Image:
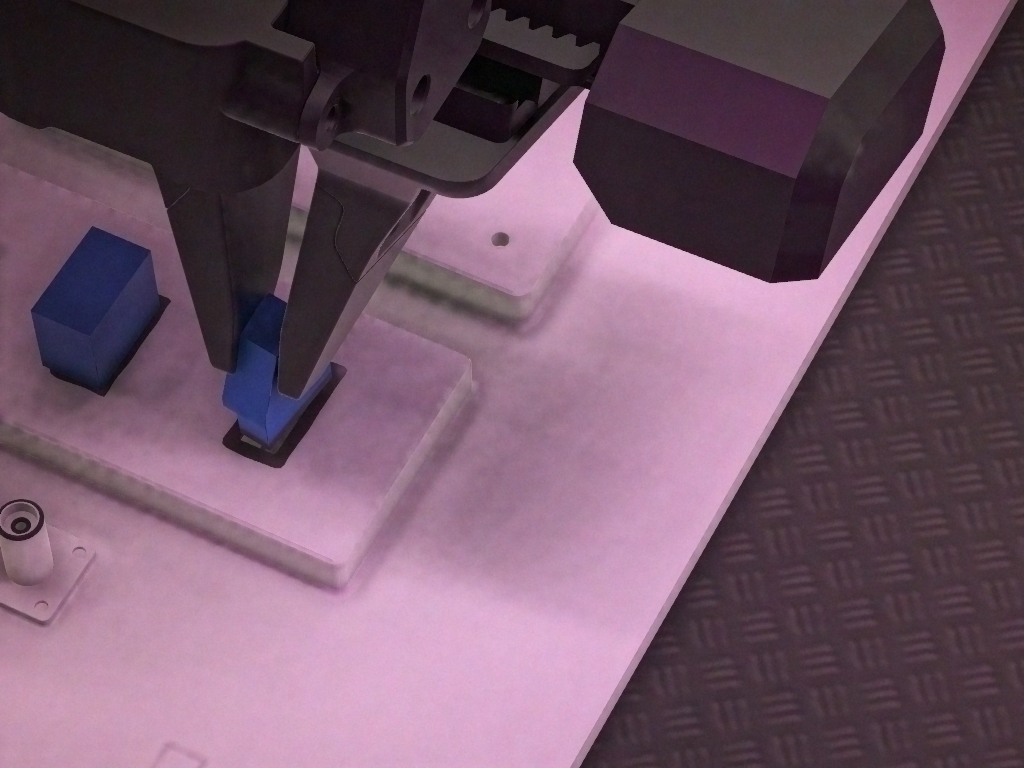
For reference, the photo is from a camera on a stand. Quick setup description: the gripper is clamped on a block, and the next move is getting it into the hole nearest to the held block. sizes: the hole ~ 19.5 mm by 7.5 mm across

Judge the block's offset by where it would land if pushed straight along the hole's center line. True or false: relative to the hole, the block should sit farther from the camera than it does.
True
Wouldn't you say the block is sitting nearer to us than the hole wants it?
Yes
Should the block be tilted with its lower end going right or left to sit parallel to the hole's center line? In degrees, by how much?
Left, 2 deg
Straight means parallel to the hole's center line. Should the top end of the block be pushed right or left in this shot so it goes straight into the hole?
Right.
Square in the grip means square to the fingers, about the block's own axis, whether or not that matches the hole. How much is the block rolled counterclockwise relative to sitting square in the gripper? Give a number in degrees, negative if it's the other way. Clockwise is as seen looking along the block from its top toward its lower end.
-10
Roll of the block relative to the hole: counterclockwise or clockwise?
Clockwise
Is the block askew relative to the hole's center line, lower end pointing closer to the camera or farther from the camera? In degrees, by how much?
Farther, 3 deg
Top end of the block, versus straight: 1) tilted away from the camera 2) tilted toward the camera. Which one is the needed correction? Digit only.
1
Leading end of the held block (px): (286, 404)
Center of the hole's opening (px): (283, 406)
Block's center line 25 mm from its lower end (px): (273, 327)
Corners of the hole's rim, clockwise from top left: (292, 359), (329, 374), (275, 455), (238, 439)
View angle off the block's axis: 32 deg
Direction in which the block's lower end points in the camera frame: [0.03, 0.53, 0.85]
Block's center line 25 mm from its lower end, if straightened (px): (278, 320)
